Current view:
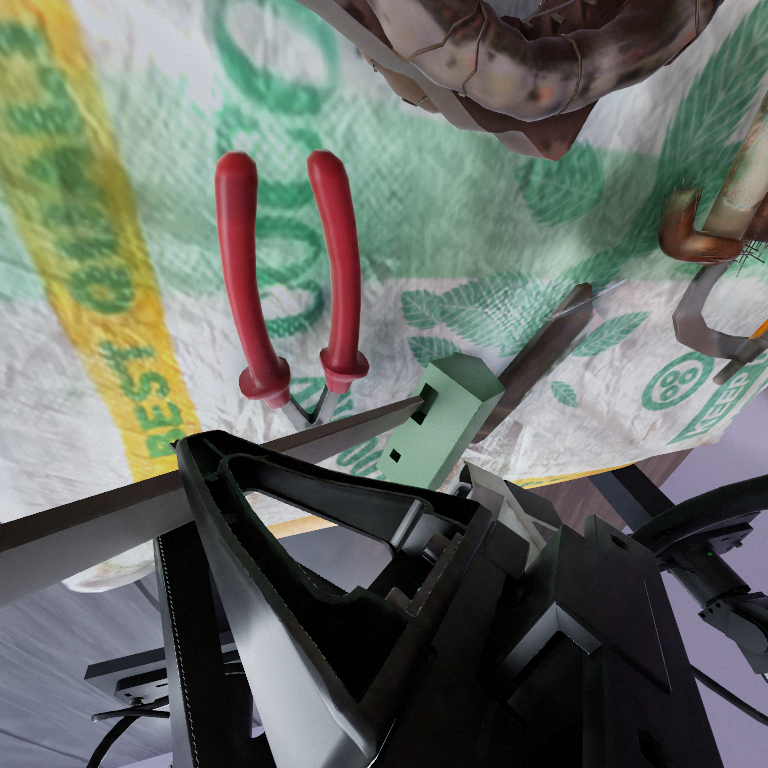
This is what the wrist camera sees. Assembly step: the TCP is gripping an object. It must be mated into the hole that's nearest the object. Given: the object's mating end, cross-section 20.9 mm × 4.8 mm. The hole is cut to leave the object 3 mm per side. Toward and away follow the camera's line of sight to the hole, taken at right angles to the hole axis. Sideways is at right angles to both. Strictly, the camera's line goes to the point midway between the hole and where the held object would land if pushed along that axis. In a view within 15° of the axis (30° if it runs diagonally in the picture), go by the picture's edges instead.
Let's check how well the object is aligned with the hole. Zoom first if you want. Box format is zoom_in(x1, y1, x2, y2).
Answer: zoom_in(300, 320, 460, 480)
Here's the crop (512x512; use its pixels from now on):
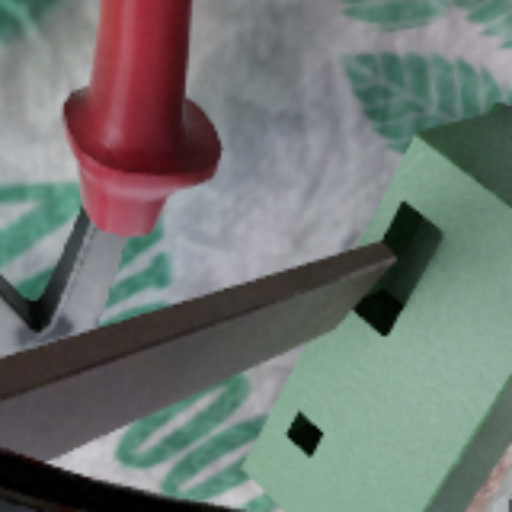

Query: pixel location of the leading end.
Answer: (357, 286)

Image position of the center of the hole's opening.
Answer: (394, 270)

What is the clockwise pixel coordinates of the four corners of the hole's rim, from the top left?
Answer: (403, 199), (445, 233), (386, 339), (346, 305)

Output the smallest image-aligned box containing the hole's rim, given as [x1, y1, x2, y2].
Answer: [346, 199, 445, 339]

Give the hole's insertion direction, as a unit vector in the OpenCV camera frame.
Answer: [0.63, -0.19, 0.76]

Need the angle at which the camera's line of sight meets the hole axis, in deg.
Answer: 36

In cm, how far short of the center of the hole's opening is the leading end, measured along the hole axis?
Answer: 0.52 cm

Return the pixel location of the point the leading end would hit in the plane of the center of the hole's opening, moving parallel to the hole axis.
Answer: (372, 280)

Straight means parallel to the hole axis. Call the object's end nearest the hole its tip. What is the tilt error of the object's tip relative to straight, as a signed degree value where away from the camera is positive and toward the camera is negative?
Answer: +11°

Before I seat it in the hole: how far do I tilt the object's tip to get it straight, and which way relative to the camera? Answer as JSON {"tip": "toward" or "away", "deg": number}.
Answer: {"tip": "toward", "deg": 11}

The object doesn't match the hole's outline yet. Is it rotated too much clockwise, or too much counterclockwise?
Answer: It's rotated too much clockwise.

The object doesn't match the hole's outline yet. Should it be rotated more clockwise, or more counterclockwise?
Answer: It should be rotated more counterclockwise.

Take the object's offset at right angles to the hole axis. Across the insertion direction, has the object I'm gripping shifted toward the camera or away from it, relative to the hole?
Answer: It has shifted away from the camera.

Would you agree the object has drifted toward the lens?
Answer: No

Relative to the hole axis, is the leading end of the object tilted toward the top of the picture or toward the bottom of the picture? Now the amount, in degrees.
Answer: 1 degree down
